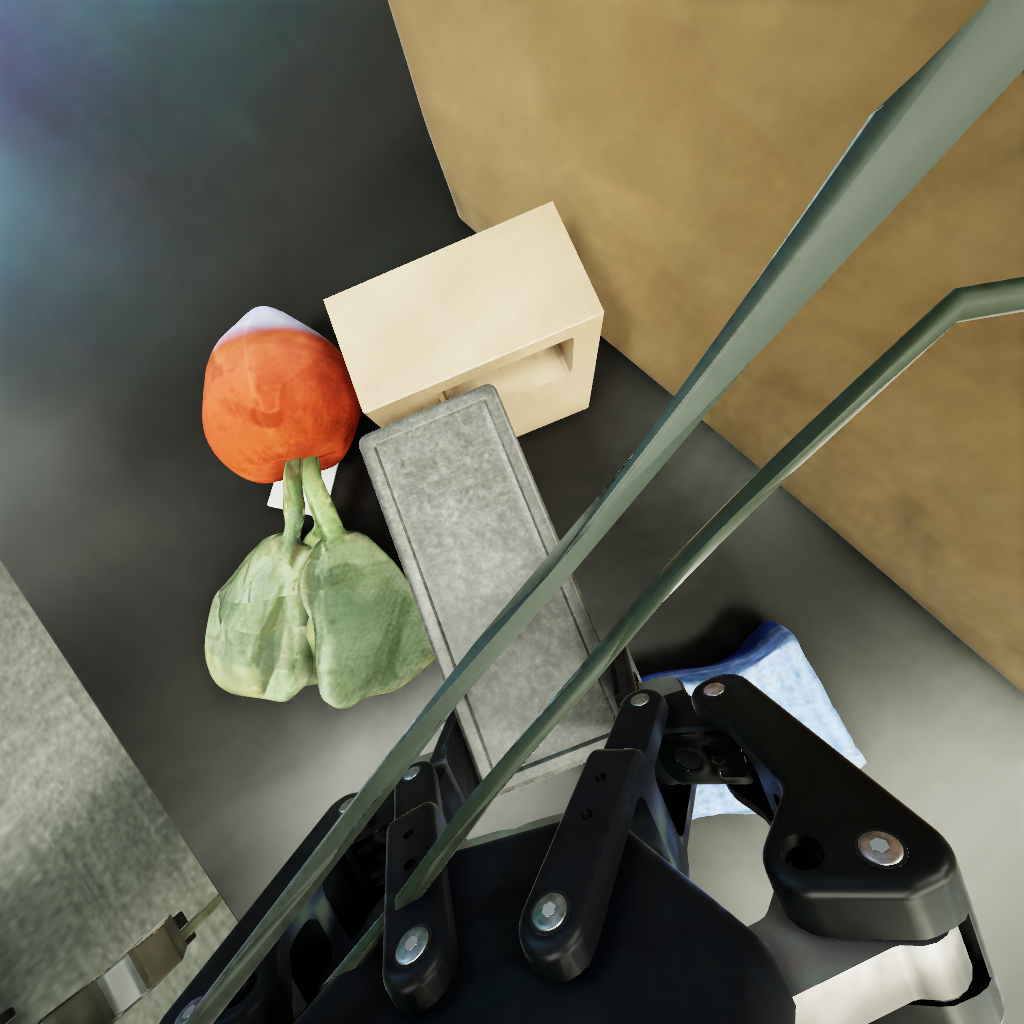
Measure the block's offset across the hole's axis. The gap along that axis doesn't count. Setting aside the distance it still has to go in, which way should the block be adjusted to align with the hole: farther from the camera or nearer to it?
Farther
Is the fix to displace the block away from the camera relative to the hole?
Yes
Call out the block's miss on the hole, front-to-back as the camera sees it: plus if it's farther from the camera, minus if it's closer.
-9.1 mm
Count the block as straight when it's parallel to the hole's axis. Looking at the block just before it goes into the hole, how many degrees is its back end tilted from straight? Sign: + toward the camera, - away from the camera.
-2°
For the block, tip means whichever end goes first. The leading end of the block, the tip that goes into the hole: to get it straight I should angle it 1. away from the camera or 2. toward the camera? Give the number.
1
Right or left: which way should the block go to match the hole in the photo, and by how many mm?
Right, 33.2 mm
